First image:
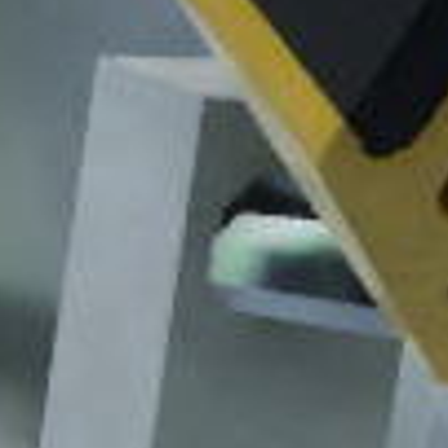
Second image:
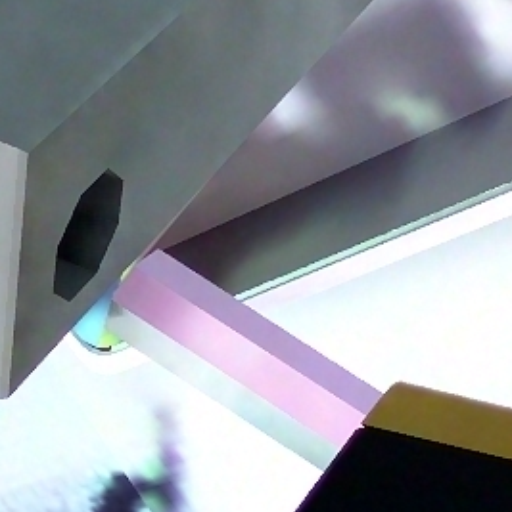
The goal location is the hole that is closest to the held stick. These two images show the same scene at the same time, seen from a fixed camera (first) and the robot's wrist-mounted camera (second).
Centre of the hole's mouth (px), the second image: [88, 235]
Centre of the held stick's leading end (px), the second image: [136, 292]
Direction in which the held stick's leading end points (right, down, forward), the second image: [-0.84, -0.52, 0.18]

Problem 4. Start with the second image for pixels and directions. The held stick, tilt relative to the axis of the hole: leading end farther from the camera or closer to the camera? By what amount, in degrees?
Farther, 2.8°

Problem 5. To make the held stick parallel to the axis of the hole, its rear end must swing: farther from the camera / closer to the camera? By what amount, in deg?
Farther, 2.8°
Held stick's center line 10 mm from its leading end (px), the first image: [321, 273]
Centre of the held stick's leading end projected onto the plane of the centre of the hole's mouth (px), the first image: [223, 250]
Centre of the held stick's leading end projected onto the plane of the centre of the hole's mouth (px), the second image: [90, 273]
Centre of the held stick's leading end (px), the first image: [253, 263]
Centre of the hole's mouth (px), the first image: [273, 237]
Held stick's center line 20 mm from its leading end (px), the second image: [347, 428]

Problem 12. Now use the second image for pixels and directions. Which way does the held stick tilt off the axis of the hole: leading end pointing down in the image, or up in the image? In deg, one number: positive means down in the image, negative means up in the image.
-10.8

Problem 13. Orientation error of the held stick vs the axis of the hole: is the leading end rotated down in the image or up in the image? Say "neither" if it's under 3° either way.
Up

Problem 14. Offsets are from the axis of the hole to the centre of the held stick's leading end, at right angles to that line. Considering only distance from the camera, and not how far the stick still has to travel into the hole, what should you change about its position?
Move it closer to the camera

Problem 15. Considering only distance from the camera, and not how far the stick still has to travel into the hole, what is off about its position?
It is too far from the camera
